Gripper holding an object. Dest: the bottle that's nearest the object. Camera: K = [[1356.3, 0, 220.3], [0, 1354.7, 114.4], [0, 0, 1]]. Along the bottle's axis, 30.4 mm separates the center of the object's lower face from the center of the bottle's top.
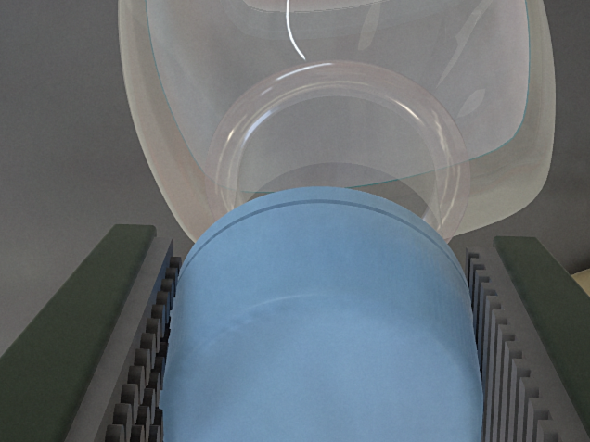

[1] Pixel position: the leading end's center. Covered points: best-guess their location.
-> (320, 311)
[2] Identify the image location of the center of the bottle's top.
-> (336, 184)
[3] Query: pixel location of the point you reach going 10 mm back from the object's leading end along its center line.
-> (320, 370)
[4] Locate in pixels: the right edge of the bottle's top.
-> (471, 187)
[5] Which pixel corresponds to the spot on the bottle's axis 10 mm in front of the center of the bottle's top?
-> (336, 225)
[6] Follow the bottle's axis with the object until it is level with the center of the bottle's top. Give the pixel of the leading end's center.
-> (324, 172)
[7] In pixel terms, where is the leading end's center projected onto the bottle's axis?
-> (335, 324)
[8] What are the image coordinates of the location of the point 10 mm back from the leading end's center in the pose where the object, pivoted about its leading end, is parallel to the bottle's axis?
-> (319, 369)
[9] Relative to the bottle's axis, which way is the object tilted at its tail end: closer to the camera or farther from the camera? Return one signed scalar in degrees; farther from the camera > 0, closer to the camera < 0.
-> 1.2
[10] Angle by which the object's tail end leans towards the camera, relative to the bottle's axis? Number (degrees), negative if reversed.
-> -1.2
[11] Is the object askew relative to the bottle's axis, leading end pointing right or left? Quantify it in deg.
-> 0.7° left
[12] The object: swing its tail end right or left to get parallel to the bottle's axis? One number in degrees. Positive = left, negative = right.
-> 0.7
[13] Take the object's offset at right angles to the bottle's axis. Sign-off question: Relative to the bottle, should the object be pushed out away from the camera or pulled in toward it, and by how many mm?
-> Out away from the camera, 2 mm
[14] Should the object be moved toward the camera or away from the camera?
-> away from the camera
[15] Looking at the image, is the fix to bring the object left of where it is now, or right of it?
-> The fix is to bring it right.
